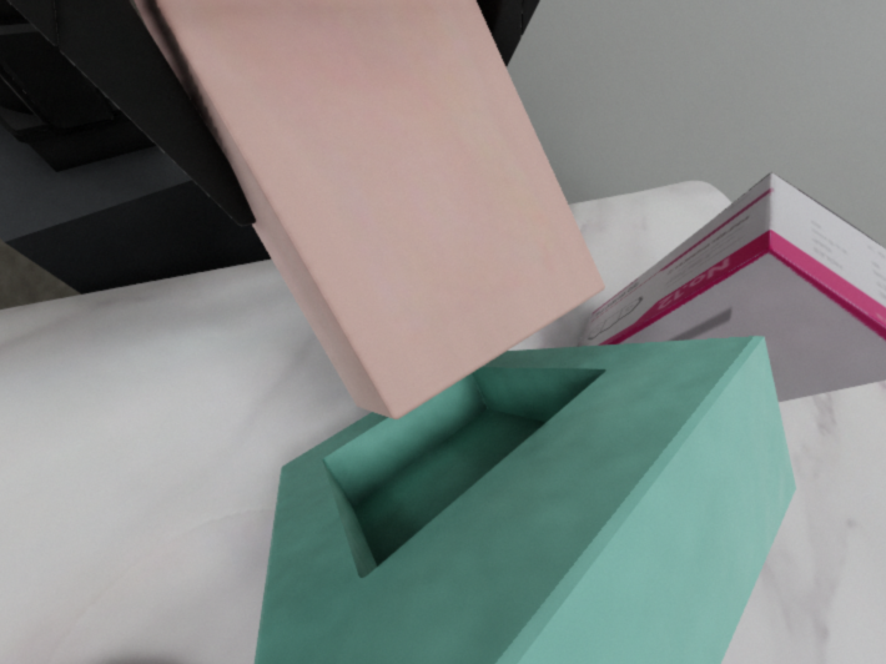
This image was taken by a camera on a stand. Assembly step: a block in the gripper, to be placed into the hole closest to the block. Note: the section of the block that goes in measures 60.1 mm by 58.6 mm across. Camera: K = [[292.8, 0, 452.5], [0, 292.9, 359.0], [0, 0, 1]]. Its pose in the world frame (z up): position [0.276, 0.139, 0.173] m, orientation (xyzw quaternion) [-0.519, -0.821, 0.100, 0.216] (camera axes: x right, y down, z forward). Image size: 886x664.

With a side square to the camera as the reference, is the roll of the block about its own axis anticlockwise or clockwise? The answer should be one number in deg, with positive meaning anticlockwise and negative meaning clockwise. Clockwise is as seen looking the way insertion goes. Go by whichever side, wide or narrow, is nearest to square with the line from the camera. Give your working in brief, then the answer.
Across its leading end, its midline runs from (369, 413) to (531, 316)
Square to the camera, that would run from (372, 405) to (552, 310)
So it's rolled about 25° anticlockwise
=> 25

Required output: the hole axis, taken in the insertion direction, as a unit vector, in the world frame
[0.47, 0.78, -0.43]

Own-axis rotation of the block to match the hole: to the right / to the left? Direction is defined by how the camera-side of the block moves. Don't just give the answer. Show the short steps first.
Across its leading end, its midline runs from (369, 413) to (531, 316)
Matched to the hole, that would run from (369, 413) to (529, 317)
So it's rolled about 2° to the left
=> Right

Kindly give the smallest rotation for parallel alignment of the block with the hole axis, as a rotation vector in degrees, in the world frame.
[-6, 4, 0]

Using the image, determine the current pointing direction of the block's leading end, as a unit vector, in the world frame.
[0.49, 0.81, -0.31]

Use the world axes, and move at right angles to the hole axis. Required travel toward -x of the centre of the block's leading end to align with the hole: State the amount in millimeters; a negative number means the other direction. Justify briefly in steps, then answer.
Move to the right ≈ -12.9 mm, along [-0.70, 0.62, 0.35]
Move further from the camera ≈ -9.4 mm, along [-0.54, -0.14, -0.83]
x: -12.9 × -0.7 + -9.4 × -0.54 = 14.1 mm
=> -14.1

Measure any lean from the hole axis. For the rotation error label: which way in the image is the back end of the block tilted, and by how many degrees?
Left, 3°

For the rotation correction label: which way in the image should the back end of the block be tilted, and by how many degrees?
Right, 3°

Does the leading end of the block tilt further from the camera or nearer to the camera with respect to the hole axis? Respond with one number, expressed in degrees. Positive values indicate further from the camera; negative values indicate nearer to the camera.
-7

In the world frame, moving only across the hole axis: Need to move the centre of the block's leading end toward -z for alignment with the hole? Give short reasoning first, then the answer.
Move to the right ≈ -12.9 mm, along [-0.70, 0.62, 0.35]
Move further from the camera ≈ -9.4 mm, along [-0.54, -0.14, -0.83]
z: -12.9 × 0.35 + -9.4 × -0.83 = 3.3 mm
=> No

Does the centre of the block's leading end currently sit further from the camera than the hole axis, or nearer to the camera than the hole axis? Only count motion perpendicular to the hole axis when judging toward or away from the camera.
Further

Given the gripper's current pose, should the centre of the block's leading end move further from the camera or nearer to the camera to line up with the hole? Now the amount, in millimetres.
9.4 mm nearer

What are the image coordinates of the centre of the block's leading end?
(461, 358)

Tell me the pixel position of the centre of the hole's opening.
(441, 421)

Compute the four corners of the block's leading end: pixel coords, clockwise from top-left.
(357, 407), (487, 333), (607, 288), (393, 424)

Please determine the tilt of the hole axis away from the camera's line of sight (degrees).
68

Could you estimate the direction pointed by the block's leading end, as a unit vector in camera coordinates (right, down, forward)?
[0.47, 0.88, 0.10]

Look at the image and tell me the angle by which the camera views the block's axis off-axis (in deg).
84

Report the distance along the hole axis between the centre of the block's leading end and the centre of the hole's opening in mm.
11.2 mm

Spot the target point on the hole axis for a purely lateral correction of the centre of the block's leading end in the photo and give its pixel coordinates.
(422, 385)

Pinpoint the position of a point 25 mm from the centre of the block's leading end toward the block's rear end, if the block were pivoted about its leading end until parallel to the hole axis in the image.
(424, 277)

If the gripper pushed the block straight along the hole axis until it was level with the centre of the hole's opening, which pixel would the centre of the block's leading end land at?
(476, 391)
